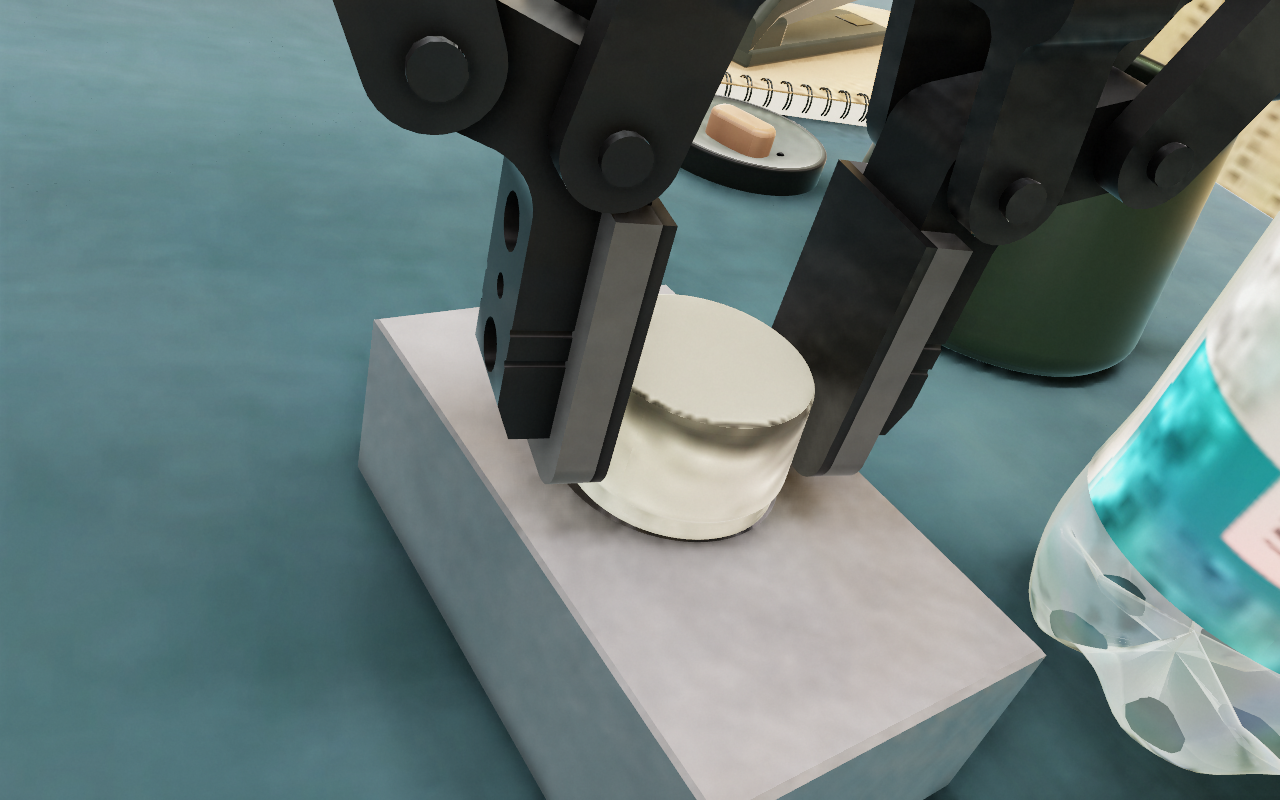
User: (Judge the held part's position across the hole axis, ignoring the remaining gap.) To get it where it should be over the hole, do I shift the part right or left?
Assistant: left
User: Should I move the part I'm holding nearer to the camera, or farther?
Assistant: I should move it farther.
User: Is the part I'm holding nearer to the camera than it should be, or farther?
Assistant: It's nearer than it should be.
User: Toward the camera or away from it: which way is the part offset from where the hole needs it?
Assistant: Toward
